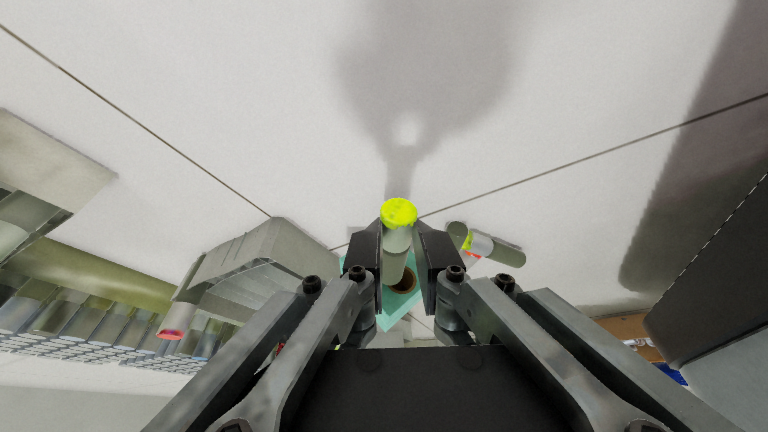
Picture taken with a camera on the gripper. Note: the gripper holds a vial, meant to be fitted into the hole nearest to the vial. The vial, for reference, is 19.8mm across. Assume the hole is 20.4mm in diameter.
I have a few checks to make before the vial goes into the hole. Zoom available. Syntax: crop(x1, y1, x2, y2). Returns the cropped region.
crop(330, 220, 460, 350)
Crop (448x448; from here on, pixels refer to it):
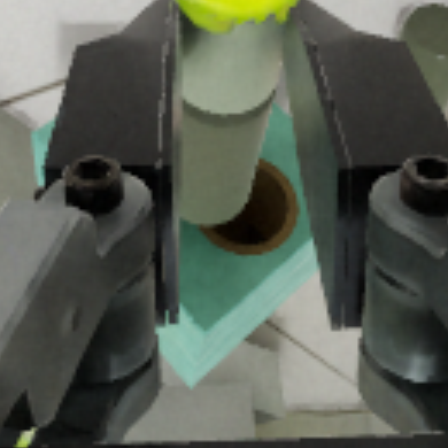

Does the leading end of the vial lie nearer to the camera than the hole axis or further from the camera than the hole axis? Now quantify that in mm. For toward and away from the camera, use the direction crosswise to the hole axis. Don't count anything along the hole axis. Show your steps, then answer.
Leading end at [205, 185], hole at [244, 203]
Gap along the axis ≈ 10.2 mm
Pushed straight in, it lands at [201, 206]
Its miss has a component of 14.7 px nearer to the camera
Scale that way ≈ 3.92 px/mm
Offset = 14.7 / 3.92 = 3.8 mm
So: nearer, 3.8 mm

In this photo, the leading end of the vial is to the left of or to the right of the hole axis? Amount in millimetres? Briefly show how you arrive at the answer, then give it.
Leading end at [205, 185], hole at [244, 203]
Gap along the axis ≈ 10.2 mm
Pushed straight in, it lands at [201, 206]
Its miss has a component of 41.5 px to the left
Scale that way ≈ 4.31 px/mm
Offset = 41.5 / 4.31 = 9.6 mm
So: left, 9.6 mm

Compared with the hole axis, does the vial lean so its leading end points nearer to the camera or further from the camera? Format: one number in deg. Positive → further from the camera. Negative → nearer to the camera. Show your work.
Leading end at [205, 185]
50 mm back along its center line: [223, 67]
If it were straight, that would be at [231, 51]
The difference has a component of 16.5 px nearer to the camera
At about 4.54 px/mm, that's 16.5 / 4.54 = 3.6 mm
Its rear end leans asin(3.6 / 50) = 4° that way, so its leading end points further from the camera
So: 4

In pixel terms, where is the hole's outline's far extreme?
[252, 165]

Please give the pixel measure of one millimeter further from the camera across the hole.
3.9

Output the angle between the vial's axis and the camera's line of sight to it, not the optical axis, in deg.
24°

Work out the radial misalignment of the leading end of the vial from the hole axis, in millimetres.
10.3 mm
